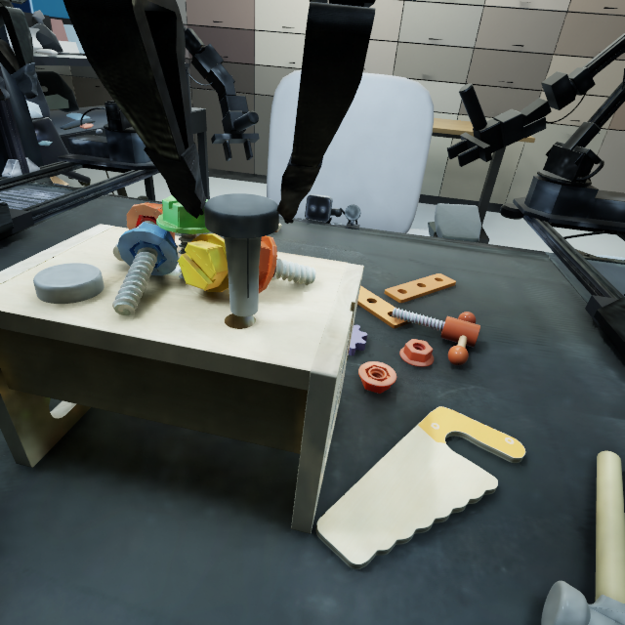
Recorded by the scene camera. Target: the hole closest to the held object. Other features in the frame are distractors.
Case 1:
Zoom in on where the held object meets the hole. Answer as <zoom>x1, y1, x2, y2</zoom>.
<zoom>160, 210, 300, 350</zoom>
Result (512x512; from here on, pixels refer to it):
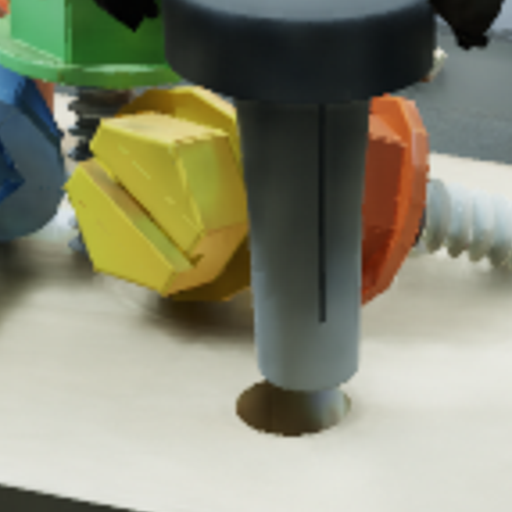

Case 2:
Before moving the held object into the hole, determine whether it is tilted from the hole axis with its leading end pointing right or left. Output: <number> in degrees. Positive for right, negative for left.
1

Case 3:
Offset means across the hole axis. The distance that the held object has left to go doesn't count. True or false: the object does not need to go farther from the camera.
False
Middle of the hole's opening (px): [293, 404]
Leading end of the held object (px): [308, 365]
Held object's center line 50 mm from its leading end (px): [301, 16]
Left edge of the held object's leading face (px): [257, 366]
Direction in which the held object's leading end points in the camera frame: [-0.07, 0.84, 0.54]
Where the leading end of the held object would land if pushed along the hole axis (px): [309, 411]
